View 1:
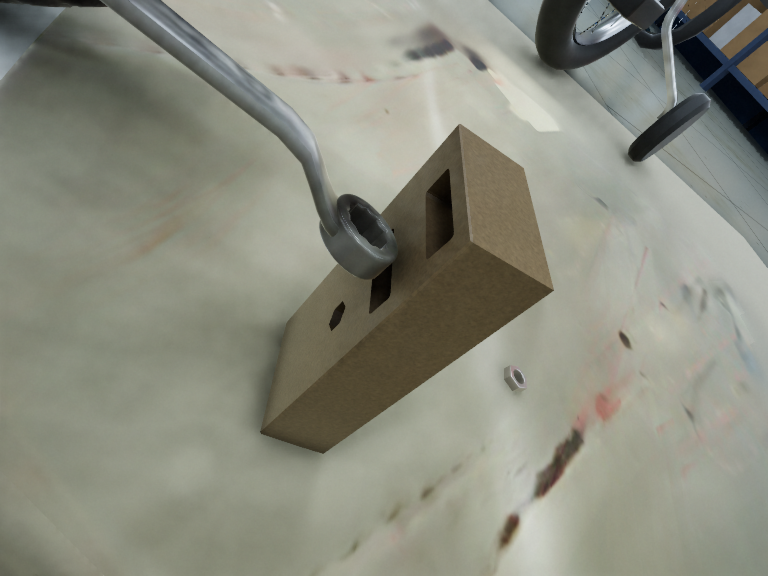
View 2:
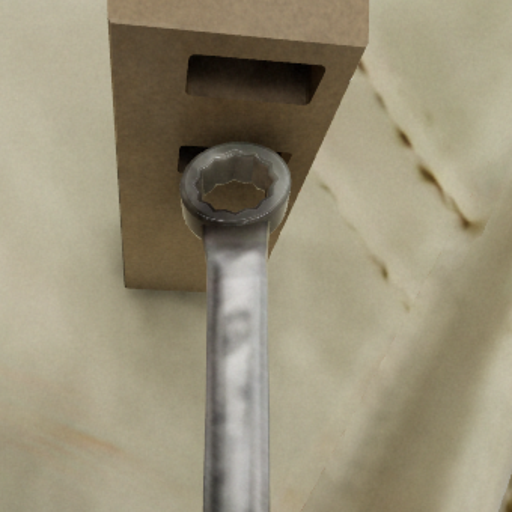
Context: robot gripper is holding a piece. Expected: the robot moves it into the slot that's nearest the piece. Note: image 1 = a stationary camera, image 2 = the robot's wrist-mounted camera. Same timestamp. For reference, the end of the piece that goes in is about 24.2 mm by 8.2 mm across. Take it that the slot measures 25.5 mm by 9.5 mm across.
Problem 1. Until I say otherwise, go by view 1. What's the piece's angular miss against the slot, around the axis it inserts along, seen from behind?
11 degrees counterclockwise

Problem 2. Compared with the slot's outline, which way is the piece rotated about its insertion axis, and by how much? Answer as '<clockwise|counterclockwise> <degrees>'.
counterclockwise 11

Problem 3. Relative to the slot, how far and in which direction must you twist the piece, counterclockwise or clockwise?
Twist it 11° clockwise.

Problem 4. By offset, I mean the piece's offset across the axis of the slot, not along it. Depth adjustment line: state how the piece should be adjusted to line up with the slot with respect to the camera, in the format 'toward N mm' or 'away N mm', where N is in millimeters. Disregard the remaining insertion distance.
away 2.3 mm

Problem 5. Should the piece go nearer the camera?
No

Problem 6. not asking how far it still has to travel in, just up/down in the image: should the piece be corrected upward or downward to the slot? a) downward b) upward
a

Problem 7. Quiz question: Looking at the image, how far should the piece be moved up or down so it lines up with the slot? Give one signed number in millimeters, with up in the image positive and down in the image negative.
-3.6 mm

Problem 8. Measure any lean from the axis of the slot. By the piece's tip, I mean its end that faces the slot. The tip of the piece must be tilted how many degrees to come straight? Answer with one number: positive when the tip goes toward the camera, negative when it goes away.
+4°

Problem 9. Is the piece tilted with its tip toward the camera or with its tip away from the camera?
It's tilted 4° with its tip away from the camera.

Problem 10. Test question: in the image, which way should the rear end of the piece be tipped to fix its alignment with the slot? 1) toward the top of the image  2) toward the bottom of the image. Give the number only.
2
